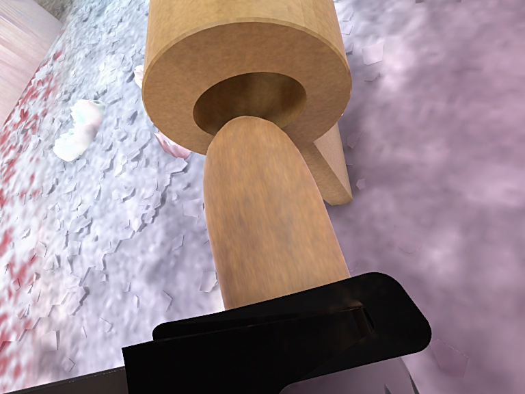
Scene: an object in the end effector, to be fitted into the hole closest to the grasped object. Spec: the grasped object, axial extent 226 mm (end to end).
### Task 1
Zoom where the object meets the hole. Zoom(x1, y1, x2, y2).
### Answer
zoom(110, 0, 380, 270)
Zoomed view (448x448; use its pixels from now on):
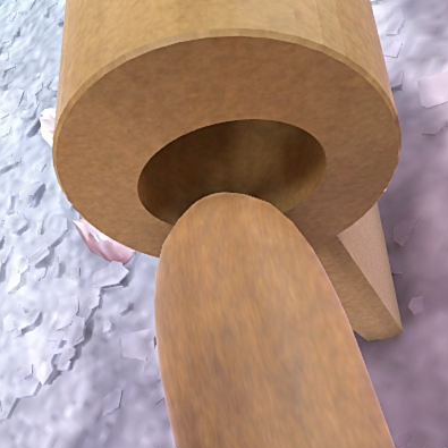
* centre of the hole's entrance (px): (230, 182)
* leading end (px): (211, 204)
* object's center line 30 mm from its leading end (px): (261, 376)
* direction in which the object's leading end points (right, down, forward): [-0.27, -0.90, 0.34]
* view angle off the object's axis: 57°
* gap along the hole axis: 2 mm
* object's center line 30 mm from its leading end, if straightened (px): (220, 381)
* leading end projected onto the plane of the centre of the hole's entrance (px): (210, 191)
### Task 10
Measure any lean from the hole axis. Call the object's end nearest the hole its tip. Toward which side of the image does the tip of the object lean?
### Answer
Left
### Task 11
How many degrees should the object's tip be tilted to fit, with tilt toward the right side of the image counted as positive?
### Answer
11°
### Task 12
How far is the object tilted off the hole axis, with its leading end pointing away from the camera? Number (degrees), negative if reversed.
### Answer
-2
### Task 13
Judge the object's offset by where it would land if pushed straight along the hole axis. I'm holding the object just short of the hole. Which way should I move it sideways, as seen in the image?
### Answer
Right.
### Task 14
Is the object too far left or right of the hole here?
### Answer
left
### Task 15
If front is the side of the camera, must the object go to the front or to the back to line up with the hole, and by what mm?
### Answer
To the front, 2 mm.
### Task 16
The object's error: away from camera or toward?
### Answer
Away from the camera.
